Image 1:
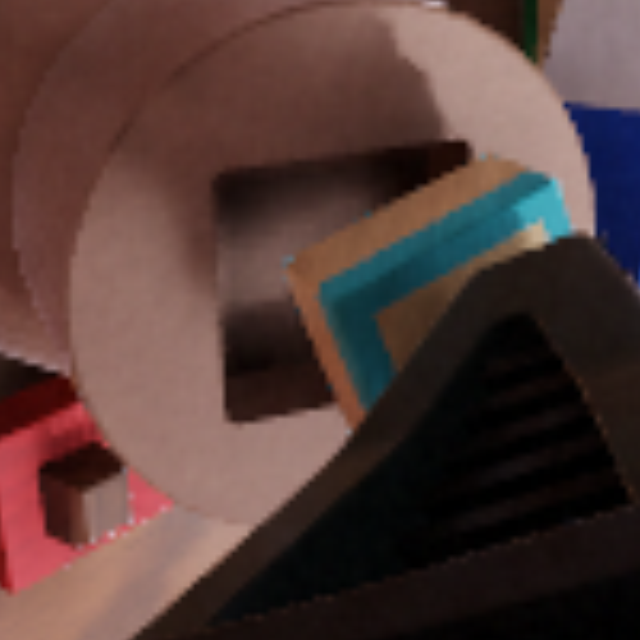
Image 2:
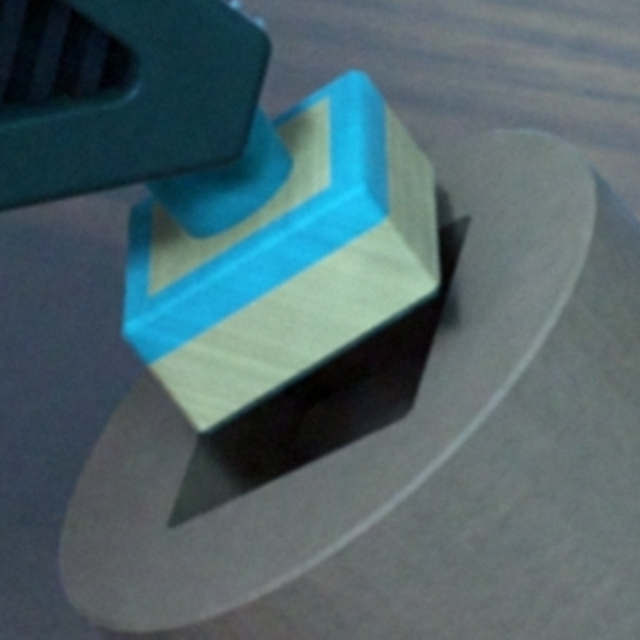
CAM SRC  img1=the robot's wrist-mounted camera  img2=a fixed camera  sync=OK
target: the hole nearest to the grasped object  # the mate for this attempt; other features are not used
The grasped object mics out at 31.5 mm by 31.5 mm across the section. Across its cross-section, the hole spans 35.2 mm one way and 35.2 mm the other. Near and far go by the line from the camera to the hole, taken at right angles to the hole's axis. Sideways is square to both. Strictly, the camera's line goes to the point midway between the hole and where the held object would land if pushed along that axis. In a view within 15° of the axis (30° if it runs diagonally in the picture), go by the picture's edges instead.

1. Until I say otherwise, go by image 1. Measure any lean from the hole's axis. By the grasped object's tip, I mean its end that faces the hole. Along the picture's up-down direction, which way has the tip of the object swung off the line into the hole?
Downward
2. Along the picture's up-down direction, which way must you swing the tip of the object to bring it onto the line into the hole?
Upward
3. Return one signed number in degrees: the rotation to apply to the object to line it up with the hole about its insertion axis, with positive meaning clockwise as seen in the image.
18.4
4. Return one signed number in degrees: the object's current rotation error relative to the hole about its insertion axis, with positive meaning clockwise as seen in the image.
-18.4
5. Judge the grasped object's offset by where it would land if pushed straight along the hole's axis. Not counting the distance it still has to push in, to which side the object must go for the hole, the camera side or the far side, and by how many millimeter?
To the camera side, 6.0 mm.
